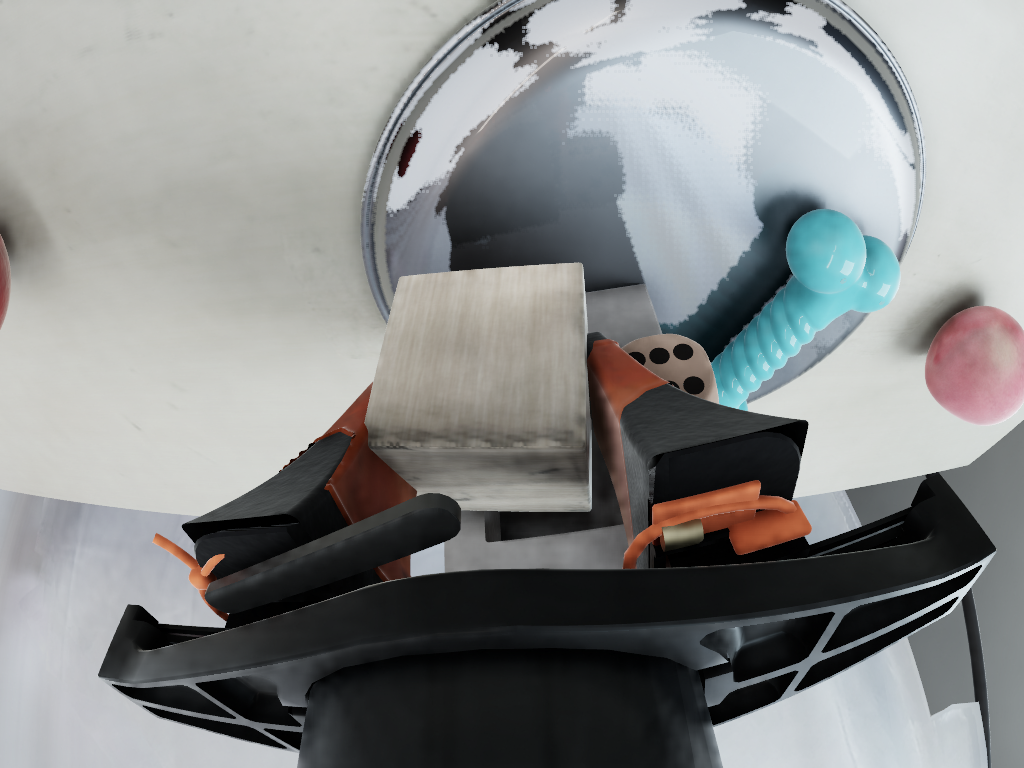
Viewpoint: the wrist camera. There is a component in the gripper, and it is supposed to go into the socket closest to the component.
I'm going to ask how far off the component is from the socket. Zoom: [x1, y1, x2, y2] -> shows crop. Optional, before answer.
[330, 190, 760, 620]
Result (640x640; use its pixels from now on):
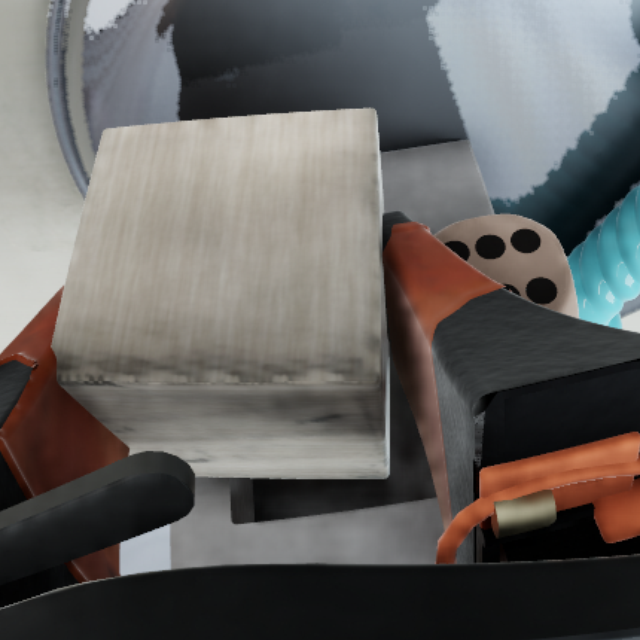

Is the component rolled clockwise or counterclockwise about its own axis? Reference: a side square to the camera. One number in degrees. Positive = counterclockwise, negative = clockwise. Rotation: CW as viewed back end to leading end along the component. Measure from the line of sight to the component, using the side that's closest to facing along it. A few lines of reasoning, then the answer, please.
Across its leading end, its midline runs from (160, 365) to (389, 362)
Square to the camera, that would run from (164, 407) to (379, 320)
So it's rolled about 24° clockwise
So: -24

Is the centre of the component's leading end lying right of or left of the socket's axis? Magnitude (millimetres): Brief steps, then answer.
Leading end at (271, 364), socket at (348, 389)
Gap along the axis ≈ 4.3 mm
Pushed straight in, it lands at (275, 374)
Its miss has a component of 65.8 px left
Scale that way ≈ 4.83 px/mm
Offset = 65.8 / 4.83 = 13.6 mm
So: 13.6 mm left

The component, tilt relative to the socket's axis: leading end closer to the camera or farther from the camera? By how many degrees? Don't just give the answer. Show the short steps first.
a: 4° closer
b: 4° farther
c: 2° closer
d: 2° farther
Leading end at (271, 364)
30 mm back along its center line: (242, 292)
If it were straight, that would be at (240, 280)
The difference has a component of 10.9 px closer to the camera
At about 4.67 px/mm, that's 10.9 / 4.67 = 2.3 mm
Its back end leans asin(2.3 / 30) = 4° that way, so its leading end points farther from the camera
So: b

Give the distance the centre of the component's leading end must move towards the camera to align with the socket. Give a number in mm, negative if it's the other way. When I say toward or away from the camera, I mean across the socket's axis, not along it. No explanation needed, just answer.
+8.2

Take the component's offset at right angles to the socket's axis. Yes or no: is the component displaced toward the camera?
No

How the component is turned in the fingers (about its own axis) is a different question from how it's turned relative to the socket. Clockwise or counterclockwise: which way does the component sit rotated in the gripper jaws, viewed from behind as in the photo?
Clockwise

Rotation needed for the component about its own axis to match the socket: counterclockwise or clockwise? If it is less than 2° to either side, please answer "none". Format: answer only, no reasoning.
Counterclockwise

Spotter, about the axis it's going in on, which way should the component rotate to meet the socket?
Counterclockwise
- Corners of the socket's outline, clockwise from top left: (222, 304), (446, 268), (496, 487), (231, 525)
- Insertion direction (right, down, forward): [0.18, 0.57, 0.80]
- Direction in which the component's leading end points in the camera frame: [0.17, 0.50, 0.85]
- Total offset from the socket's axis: 15.9 mm
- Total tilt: 4°
